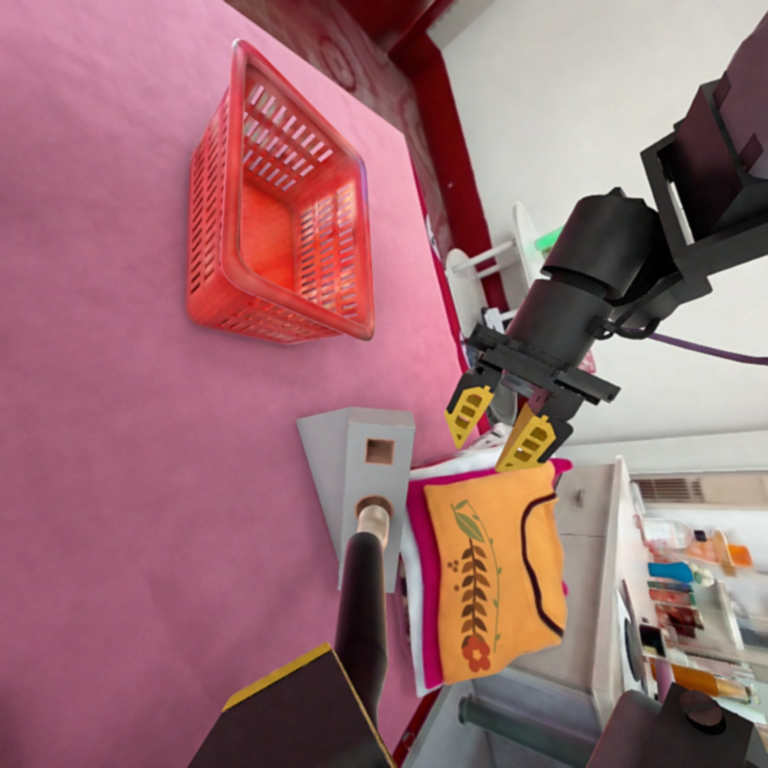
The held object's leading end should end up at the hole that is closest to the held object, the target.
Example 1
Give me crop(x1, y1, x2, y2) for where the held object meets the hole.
crop(290, 470, 460, 640)
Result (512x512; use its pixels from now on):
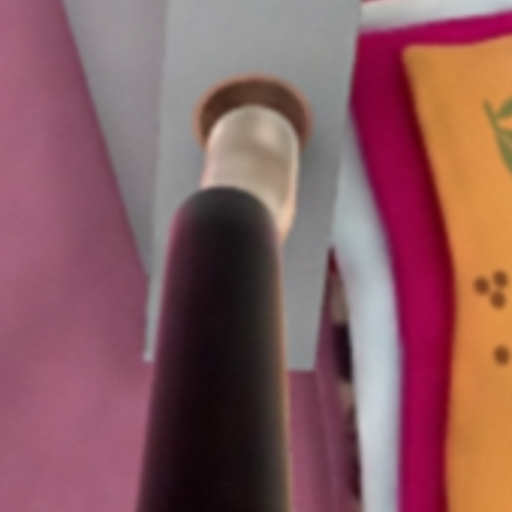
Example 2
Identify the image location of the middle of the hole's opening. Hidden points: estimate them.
(252, 123)
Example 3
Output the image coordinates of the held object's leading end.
(252, 145)
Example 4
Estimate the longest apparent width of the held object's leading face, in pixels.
88
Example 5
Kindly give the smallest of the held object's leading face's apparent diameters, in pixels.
82
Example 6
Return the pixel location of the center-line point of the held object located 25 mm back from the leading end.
(251, 197)
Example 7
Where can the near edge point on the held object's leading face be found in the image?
(253, 103)
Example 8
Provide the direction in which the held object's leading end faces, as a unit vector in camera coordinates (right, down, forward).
[-0.02, -0.10, 1.00]
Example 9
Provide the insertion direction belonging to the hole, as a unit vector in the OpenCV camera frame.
[-0.01, -0.31, 0.95]
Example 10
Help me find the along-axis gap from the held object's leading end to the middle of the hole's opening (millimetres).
8.3
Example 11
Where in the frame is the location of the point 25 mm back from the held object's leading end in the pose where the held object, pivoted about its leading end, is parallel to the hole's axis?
(251, 217)
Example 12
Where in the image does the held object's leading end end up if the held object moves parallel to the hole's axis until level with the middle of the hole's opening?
(253, 124)
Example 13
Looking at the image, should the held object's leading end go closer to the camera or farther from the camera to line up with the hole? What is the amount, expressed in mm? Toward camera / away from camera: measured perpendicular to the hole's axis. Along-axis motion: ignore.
0.3 mm closer
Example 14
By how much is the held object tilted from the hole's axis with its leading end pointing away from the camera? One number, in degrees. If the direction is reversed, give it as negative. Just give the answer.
12
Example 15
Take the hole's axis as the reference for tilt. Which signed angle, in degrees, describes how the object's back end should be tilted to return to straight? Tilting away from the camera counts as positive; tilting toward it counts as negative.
+12°
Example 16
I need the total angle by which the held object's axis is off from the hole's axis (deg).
12
